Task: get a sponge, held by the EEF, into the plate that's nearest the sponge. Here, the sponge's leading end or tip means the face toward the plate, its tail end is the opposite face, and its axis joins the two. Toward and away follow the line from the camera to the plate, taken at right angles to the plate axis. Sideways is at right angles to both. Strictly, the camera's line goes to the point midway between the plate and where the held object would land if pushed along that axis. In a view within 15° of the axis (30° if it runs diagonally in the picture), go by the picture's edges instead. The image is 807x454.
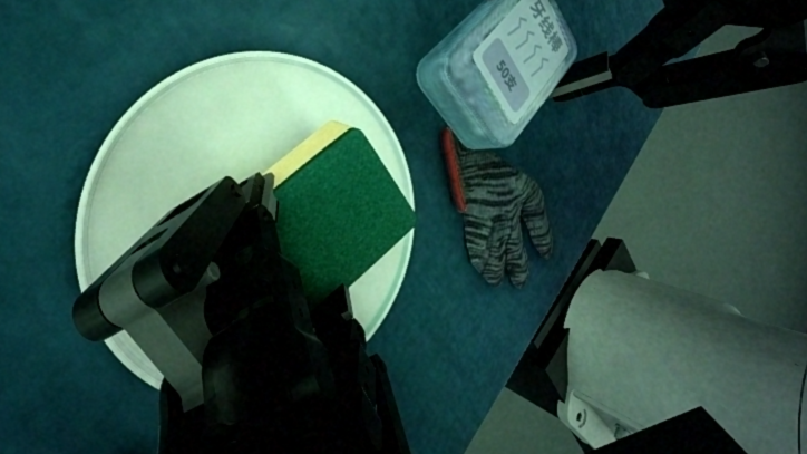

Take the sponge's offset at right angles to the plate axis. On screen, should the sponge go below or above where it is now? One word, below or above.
below
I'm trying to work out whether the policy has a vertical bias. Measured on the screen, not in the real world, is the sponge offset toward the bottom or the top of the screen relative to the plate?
Top
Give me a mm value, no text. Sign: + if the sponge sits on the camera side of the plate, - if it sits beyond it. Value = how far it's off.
2
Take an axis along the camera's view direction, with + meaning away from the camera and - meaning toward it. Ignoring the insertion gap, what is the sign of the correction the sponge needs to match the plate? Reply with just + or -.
+
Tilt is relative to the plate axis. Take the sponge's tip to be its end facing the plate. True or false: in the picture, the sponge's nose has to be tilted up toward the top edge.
False
